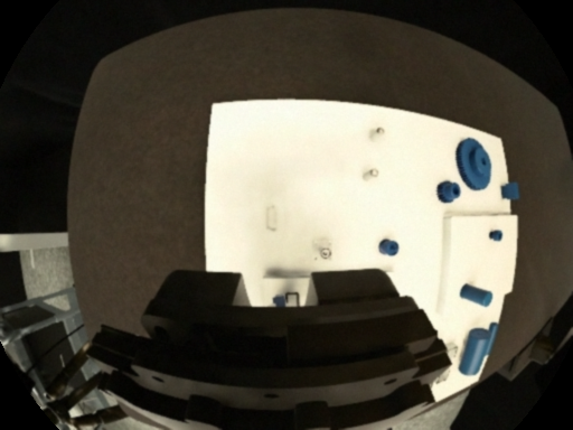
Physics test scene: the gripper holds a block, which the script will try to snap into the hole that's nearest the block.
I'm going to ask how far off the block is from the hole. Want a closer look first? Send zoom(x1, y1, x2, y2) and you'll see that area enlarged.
zoom(230, 240, 350, 360)
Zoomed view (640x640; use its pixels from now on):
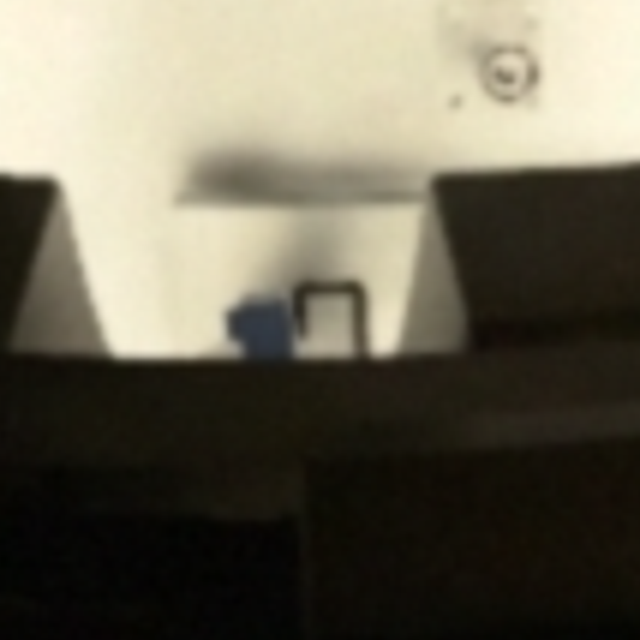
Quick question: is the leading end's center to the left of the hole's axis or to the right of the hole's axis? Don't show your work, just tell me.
left
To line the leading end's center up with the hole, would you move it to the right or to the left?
right
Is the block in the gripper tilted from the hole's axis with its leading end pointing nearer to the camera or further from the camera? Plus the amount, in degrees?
Can't tell exactly from this view: probably between 17° nearer and 16° further. A closer look or another angle would help.
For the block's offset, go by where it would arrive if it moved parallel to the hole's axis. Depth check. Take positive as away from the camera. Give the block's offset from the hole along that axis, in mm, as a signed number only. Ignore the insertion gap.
-2.5
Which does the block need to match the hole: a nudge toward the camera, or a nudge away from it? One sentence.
It needs a nudge away from the camera.
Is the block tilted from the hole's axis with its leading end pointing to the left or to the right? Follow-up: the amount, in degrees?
Unclear from this view: probably between 15° left and 18° right. I'd look again from closer, or from another side.
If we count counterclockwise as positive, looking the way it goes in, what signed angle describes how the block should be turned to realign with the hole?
-9°
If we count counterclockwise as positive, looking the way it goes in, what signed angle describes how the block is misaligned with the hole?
9°
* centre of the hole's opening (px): [330, 351]
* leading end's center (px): [270, 347]
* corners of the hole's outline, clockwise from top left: [305, 295], [355, 294], [354, 404], [306, 405]
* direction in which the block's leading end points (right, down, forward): [-0.03, 0.09, 1.00]
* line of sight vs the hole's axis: 22°
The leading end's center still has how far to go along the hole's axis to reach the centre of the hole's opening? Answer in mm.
Unclear at this size: roughly 0 to 8 mm. A closer look would settle it.
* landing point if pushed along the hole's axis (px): [270, 338]
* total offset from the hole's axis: 9.6 mm
